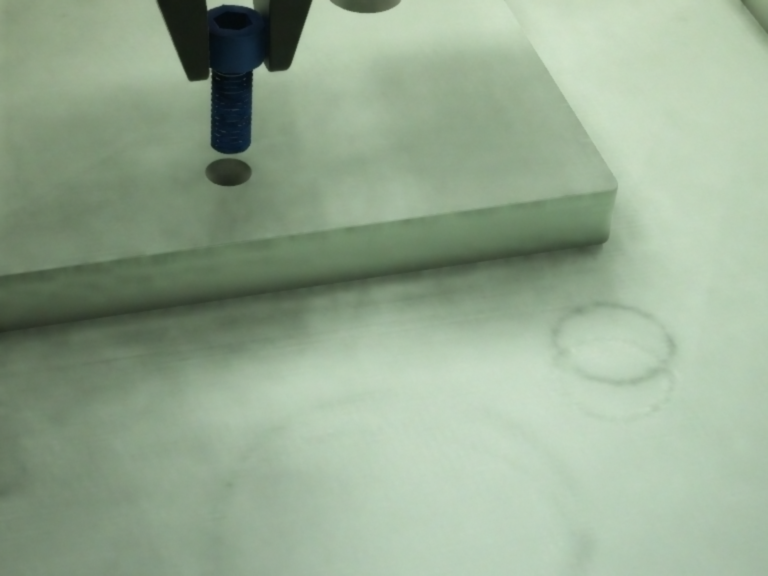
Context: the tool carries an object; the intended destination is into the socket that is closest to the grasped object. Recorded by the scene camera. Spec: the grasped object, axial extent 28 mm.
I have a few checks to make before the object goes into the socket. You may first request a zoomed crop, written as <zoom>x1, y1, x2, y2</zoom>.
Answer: <zoom>120, 10, 360, 250</zoom>
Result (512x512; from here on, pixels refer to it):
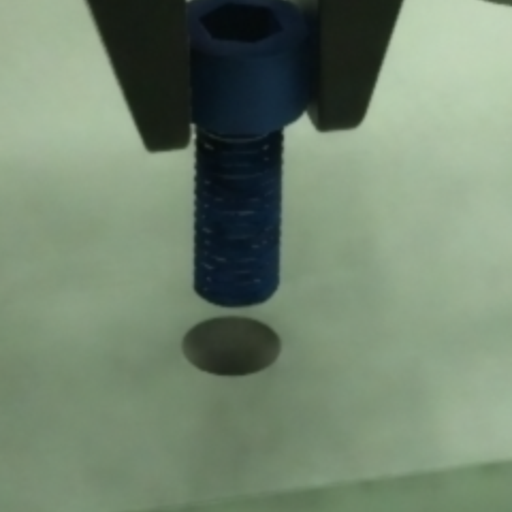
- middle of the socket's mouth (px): (231, 345)
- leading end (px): (236, 286)
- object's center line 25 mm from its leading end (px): (240, 50)
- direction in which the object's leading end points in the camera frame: [-0.07, 0.78, 0.62]
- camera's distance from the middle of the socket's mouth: 36.2 cm
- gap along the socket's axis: 4.1 mm
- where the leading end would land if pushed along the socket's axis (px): (236, 323)
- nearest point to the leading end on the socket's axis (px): (231, 308)

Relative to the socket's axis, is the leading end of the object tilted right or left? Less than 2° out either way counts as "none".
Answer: none

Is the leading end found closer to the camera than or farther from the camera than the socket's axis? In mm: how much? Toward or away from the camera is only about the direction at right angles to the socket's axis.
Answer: farther, 3.4 mm

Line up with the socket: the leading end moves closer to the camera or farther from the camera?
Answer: closer

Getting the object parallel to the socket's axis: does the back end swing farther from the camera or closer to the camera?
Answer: closer

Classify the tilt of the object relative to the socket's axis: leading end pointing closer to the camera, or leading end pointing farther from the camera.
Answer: closer
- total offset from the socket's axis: 3.4 mm
